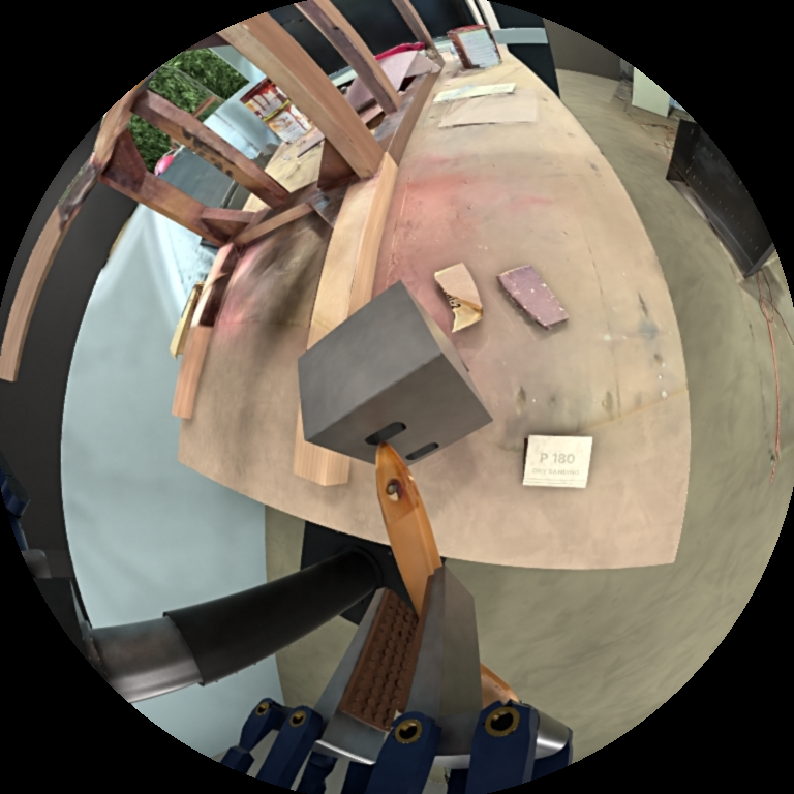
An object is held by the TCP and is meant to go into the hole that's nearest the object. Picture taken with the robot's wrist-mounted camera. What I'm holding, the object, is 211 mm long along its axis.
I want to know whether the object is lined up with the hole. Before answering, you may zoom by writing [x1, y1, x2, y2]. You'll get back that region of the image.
[290, 380, 490, 580]
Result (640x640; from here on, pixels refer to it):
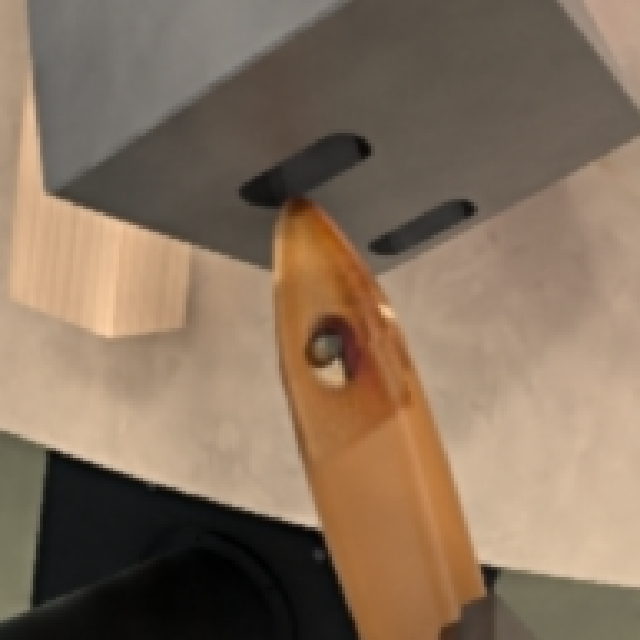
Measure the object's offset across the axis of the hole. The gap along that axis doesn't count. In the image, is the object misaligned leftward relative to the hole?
Yes
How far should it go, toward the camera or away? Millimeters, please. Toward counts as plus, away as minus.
+5.1 mm
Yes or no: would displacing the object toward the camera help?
Yes
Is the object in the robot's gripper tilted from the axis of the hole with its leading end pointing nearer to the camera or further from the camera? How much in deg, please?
Further, 13°
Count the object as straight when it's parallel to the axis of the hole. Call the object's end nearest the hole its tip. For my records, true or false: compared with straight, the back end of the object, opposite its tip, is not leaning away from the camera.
True
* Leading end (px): (295, 198)
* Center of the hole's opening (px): (305, 172)
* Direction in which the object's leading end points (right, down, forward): [-0.25, -0.63, 0.73]
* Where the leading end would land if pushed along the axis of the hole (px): (292, 190)
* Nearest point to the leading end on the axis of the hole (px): (307, 180)
